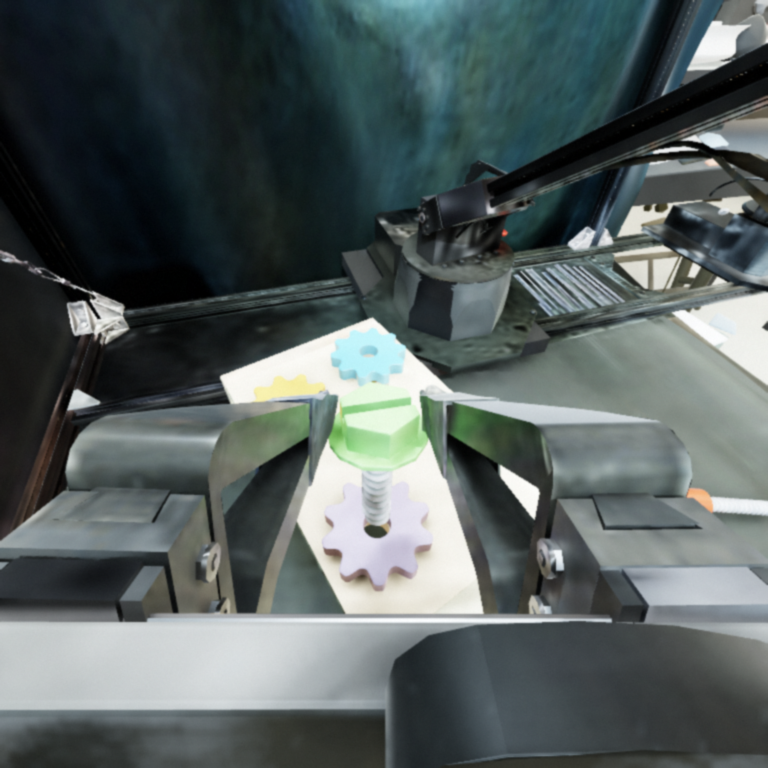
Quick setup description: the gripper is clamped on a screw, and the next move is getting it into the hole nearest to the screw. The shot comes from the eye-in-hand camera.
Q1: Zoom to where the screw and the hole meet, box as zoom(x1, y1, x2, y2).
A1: zoom(280, 420, 450, 590)
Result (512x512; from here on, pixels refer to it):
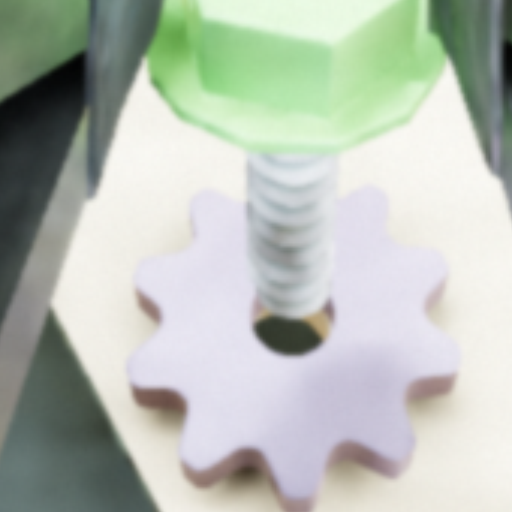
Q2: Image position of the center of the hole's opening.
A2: (292, 313)
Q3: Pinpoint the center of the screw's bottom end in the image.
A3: (293, 285)
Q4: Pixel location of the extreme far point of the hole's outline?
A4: (292, 274)
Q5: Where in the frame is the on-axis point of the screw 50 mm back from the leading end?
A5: (301, 21)
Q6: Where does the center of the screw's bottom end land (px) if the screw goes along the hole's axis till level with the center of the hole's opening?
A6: (292, 357)
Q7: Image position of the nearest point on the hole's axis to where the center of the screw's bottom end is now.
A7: (292, 238)
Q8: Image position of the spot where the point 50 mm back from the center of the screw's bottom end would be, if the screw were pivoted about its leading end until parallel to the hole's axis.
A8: (293, 77)
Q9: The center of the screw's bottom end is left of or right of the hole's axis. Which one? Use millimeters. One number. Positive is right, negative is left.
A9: 0.1
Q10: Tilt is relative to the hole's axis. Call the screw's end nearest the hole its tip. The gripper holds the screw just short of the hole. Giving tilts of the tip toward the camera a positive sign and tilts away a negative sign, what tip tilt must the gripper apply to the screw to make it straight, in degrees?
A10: -9°
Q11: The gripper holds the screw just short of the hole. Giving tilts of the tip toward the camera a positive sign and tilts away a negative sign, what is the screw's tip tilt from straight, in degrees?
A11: +9°
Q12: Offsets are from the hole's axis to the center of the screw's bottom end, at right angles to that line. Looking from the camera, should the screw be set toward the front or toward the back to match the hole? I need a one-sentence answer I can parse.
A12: It should be set toward the back.
